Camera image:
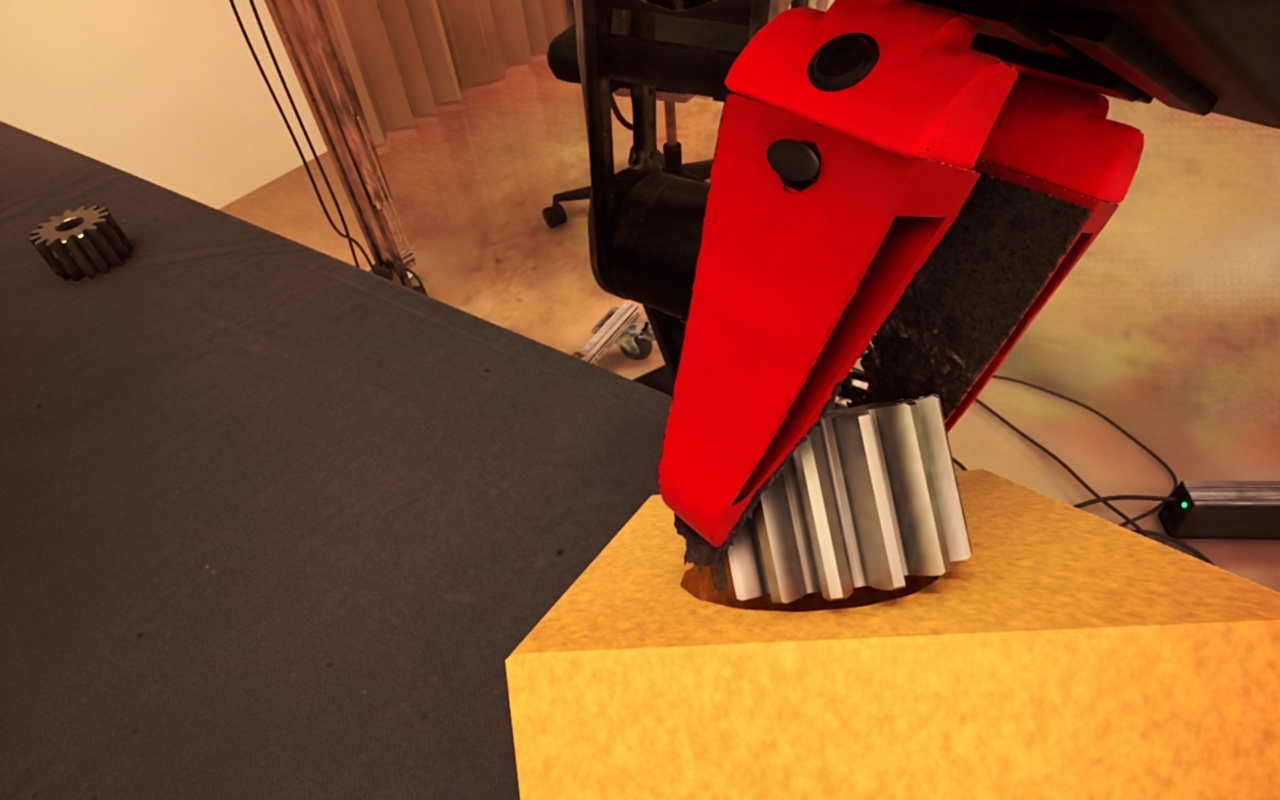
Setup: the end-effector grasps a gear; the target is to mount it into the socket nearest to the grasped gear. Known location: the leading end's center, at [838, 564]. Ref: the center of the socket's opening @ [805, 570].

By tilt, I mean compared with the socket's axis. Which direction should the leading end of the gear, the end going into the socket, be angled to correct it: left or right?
left
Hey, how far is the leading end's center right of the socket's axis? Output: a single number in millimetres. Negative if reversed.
6
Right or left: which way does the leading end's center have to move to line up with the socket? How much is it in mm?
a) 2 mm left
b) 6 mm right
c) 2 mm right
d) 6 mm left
d
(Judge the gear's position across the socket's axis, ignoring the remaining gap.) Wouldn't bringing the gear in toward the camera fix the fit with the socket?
No
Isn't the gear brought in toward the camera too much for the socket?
Yes
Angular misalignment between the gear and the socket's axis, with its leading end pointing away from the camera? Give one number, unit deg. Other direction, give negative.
-2
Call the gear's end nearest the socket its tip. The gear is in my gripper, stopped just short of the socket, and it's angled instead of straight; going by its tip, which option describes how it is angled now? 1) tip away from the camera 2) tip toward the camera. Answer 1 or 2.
2
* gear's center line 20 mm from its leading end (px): [814, 448]
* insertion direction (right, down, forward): [0.10, 0.99, 0.02]
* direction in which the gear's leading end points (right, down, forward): [0.20, 0.98, -0.04]
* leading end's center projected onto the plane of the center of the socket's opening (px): [839, 578]
